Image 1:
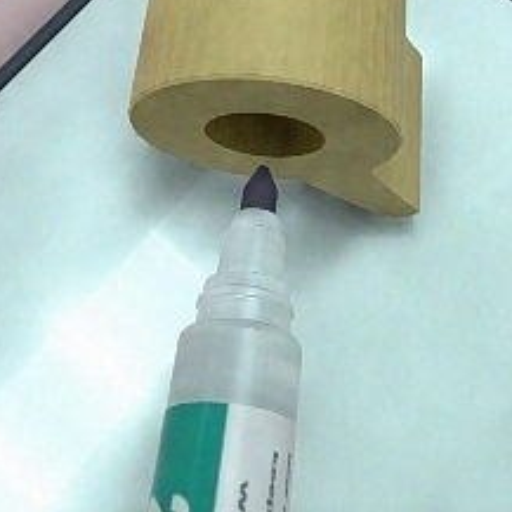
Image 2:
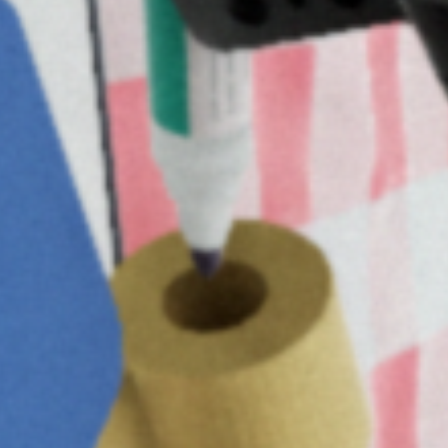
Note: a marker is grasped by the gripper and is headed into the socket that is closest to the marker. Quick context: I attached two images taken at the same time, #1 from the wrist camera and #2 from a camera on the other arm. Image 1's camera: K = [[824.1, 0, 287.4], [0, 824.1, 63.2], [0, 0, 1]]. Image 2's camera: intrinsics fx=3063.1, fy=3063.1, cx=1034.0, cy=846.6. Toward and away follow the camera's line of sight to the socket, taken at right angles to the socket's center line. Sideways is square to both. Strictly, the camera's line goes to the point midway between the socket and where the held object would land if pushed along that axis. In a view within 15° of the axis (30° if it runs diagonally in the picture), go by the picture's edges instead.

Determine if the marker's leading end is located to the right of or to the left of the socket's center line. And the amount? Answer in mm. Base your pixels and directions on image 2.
0.2 mm left

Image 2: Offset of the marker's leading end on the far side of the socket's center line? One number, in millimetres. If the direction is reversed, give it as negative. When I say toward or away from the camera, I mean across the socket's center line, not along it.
-0.3

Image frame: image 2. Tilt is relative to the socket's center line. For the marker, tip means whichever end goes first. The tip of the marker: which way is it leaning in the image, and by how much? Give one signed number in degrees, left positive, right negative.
11.5°

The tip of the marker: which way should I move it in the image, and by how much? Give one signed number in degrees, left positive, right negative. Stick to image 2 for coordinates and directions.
-11.5°

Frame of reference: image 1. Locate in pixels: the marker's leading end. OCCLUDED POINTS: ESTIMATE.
(263, 166)

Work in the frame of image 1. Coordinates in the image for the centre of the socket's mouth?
(264, 136)

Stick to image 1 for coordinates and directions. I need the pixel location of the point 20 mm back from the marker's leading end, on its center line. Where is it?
(247, 295)

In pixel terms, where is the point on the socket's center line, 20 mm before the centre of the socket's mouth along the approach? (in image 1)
(250, 269)

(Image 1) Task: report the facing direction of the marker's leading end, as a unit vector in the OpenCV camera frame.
[0.09, -0.79, 0.61]

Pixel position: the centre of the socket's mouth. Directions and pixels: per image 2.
(214, 296)

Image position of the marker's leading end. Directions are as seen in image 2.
(206, 276)

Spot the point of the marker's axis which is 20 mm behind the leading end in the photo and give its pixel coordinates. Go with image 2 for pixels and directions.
(203, 184)

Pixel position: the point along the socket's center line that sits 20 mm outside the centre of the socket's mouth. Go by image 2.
(186, 206)

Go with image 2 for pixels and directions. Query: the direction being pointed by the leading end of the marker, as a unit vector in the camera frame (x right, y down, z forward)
[-0.18, 0.63, 0.76]

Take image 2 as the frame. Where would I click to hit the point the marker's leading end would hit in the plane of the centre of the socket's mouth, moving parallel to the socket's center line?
(213, 297)

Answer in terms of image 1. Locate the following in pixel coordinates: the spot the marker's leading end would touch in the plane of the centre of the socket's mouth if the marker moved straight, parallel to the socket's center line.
(266, 136)
